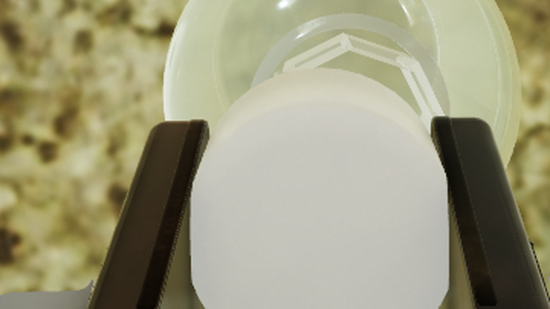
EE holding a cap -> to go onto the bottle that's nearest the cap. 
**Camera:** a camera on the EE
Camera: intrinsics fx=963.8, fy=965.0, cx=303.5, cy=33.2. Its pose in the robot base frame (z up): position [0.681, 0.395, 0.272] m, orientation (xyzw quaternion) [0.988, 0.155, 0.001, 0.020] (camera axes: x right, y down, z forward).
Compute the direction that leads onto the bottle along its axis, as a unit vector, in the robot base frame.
[0.00, 0.00, -1.00]

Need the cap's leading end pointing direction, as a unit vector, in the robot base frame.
[-0.02, 0.09, -1.00]

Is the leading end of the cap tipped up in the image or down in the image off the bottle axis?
up

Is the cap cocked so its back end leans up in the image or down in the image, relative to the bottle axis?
down

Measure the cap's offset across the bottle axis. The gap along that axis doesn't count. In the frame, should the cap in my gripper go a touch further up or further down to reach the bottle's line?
up

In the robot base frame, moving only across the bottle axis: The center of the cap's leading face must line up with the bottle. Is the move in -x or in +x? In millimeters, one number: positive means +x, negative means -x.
2.2

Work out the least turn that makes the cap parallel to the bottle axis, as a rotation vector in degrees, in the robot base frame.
[-5, -1, 0]

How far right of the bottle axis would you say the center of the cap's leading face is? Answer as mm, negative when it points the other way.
-4.1

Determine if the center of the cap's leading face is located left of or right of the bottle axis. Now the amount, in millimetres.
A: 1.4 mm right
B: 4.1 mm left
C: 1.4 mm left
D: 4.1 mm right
B

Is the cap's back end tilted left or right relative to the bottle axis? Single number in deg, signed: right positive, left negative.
0
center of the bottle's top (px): [354, 133]
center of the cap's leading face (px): [320, 186]
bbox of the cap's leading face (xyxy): [200, 68, 440, 301]
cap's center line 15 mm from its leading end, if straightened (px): [322, 216]
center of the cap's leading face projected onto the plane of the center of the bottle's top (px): [319, 180]
